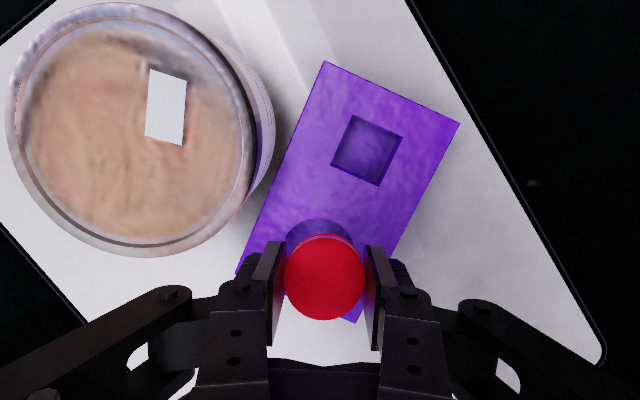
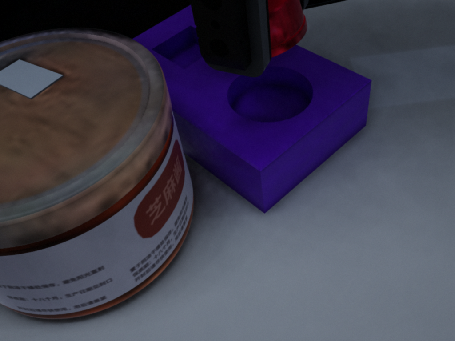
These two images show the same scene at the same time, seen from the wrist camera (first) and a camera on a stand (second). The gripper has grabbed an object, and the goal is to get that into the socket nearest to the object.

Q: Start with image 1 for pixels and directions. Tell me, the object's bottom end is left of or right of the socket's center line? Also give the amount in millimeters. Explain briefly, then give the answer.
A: Leading end at (324, 272), socket at (317, 253)
Gap along the axis ≈ 22.4 mm
Pushed straight in, it lands at (325, 250)
Its miss has a component of 7.2 px right
Scale that way ≈ 2.26 px/mm
Offset = 7.2 / 2.26 = 3.2 mm
Final answer: Right, 3.2 mm

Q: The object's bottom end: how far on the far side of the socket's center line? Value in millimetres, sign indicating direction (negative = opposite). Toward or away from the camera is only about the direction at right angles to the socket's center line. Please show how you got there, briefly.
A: Image 1: leading end at (324, 272), socket at (317, 253)
Image 2: leading end at (265, 37), socket at (269, 92)
Let g be the gap along the axis, d the offset away from image 1's camera, and s the offset to the right in image 1
s ≈ 3.2 mm
In image 1 it looks 6.8 mm out along the axis: 0.38 g + 0.93 d - 0.02 s = 6.8
In image 2 it looks 19.5 mm out along the axis: 0.77 g - 0.28 d + 0.58 s = 19.5
Solving: g = 22.3 mm, d = -1.7 mm
Final answer: -1.7

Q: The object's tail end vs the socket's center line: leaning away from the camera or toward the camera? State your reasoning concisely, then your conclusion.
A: Leading end at (324, 272)
10 mm back along its center line: (324, 277)
If it were straight, that would be at (323, 283)
The difference has a component of 6.1 px toward the camera
At about 2.52 px/mm, that's 6.1 / 2.52 = 2.4 mm
Its tail end leans asin(2.4 / 10) = 14° that way, so its leading end points away from the camera
Final answer: Toward
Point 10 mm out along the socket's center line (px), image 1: (316, 262)
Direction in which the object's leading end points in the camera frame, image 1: [0.02, -0.01, 1.00]
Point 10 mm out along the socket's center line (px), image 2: (268, 71)
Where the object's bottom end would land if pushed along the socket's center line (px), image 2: (268, 86)
